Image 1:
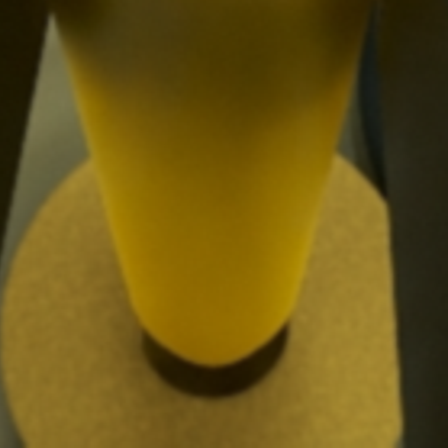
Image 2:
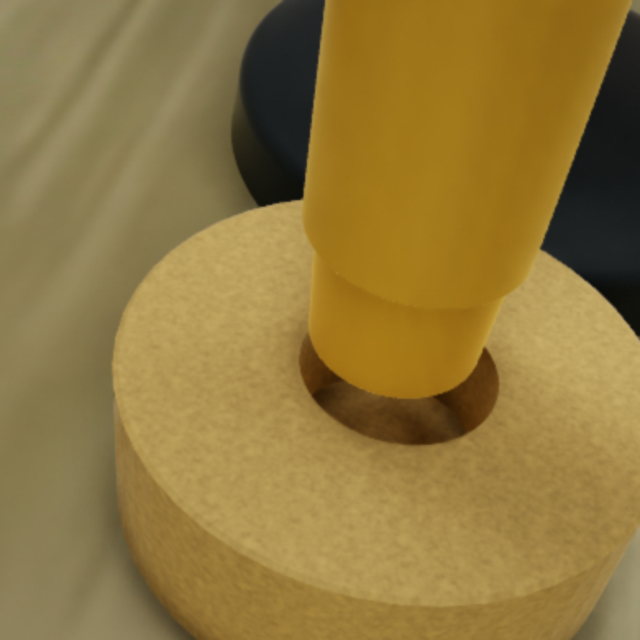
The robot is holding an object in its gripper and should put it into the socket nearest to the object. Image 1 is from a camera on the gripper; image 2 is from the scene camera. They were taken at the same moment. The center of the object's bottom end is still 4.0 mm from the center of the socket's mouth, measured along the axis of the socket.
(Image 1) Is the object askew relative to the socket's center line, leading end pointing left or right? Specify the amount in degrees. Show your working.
Leading end at [214, 298]
50 mm back along its center line: [214, 217]
If it were straight, that would be at [211, 217]
The difference has a component of 2.2 px right
At about 6.38 px/mm, that's 2.2 / 6.38 = 0.3 mm
Its top leans asin(0.3 / 50) = 0° that way
Answer: 0°
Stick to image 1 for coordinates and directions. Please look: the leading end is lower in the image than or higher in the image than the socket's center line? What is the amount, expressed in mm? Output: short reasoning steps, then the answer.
Leading end at [214, 298], socket at [213, 316]
Gap along the axis ≈ 4.0 mm
Pushed straight in, it lands at [214, 303]
Its miss has a component of 12.9 px up in the image
Scale that way ≈ 5.49 px/mm
Offset = 12.9 / 5.49 = 2.3 mm
Answer: higher, 2.3 mm
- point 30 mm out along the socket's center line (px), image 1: [212, 273]
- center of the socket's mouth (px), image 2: [400, 368]
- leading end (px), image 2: [394, 338]
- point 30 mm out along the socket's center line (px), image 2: [443, 192]
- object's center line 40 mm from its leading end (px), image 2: [456, 75]
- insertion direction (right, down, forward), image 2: [-0.16, 0.60, 0.78]
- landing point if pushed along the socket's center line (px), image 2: [389, 358]
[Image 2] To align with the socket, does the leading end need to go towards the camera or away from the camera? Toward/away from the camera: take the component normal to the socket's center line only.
towards
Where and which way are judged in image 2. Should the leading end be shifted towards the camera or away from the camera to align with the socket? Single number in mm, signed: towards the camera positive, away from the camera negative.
1.5
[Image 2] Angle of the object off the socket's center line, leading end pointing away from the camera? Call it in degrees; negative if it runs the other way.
0
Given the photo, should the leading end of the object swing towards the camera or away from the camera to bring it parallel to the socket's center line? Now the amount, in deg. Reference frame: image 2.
0°
